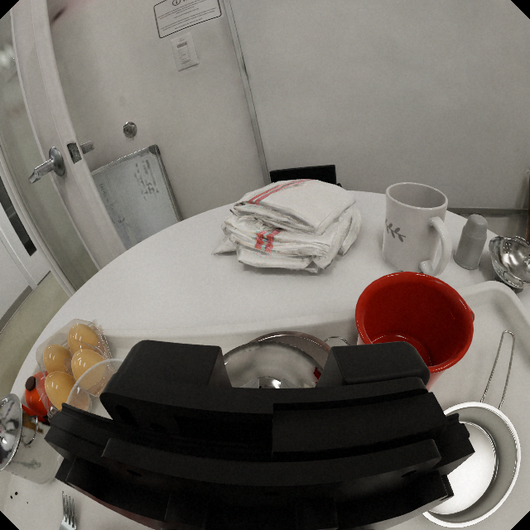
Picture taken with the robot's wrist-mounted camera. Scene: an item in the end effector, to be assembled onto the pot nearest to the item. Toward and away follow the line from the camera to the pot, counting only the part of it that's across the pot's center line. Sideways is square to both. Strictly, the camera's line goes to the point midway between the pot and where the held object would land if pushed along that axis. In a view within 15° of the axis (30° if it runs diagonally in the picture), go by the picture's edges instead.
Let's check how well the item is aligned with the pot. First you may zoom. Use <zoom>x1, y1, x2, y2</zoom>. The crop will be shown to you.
<zoom>130, 240, 420, 530</zoom>
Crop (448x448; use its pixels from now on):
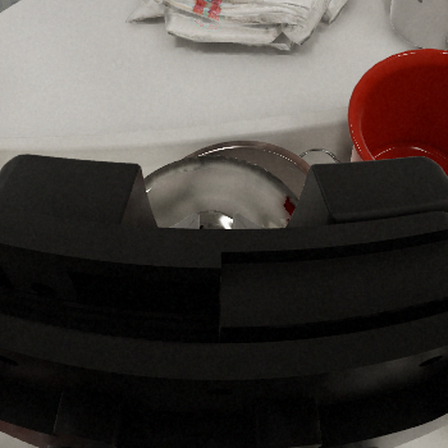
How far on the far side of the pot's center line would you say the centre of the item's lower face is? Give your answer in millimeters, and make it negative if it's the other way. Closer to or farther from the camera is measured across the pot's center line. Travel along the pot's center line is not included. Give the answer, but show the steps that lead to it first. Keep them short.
Lower end at (211, 247), pot at (233, 218)
Gap along the axis ≈ 15.2 mm
Pushed straight on, it lands at (217, 257)
Its miss has a component of 29.5 px closer to the camera
Scale that way ≈ 1.82 px/mm
Offset = 29.5 / 1.82 = 16.2 mm
Final answer: -16.2
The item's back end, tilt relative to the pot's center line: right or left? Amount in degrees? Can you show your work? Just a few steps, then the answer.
Lower end at (211, 247)
10 mm back along its center line: (210, 242)
If it were straight, that would be at (206, 239)
The difference has a component of 2.8 px right
At about 2.38 px/mm, that's 2.8 / 2.38 = 1.2 mm
Its back end leans asin(1.2 / 10) = 7° that way, so its lower end points left
Final answer: Right, 7°
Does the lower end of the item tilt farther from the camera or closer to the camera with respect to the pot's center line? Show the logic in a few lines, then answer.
Lower end at (211, 247)
10 mm back along its center line: (210, 242)
If it were straight, that would be at (206, 239)
The difference has a component of 4.3 px closer to the camera
At about 2.1 px/mm, that's 4.3 / 2.1 = 2.0 mm
Its back end leans asin(2.0 / 10) = 12° that way, so its lower end points farther from the camera
Final answer: Farther
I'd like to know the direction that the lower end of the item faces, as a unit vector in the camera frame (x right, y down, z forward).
[0.01, 0.68, 0.73]
